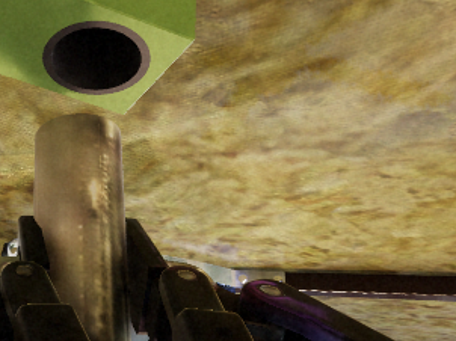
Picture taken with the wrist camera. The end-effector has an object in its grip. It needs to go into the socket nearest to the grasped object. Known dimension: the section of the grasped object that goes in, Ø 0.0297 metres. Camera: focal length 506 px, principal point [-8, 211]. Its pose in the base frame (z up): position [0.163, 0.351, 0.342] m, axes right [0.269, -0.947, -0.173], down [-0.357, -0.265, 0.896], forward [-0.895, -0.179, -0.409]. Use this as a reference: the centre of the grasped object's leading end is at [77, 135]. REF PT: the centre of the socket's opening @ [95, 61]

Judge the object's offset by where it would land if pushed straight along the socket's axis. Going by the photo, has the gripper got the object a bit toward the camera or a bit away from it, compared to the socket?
A bit away from the camera, 12.4 mm.
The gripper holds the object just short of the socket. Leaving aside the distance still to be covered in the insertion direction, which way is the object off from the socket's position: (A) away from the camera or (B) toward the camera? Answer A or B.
A
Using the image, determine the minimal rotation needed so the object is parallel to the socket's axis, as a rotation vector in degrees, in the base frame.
[-8, 1, 0]
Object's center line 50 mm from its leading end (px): [80, 273]
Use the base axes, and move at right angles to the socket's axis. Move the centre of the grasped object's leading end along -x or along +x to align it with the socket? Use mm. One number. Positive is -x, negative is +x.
-12.7
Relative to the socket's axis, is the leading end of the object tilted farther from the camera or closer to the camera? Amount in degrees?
Closer, 4 degrees
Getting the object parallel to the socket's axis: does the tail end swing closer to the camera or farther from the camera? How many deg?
Closer, 4 degrees
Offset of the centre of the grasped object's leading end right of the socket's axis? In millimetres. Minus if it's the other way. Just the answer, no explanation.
-3.1
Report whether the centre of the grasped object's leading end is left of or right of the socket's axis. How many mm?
Left, 3.1 mm
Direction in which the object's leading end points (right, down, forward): [0.04, -0.93, 0.37]
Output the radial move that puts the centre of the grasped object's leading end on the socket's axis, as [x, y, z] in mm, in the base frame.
[12.7, 1.6, 0.0]
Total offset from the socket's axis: 12.8 mm
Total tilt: 8 degrees
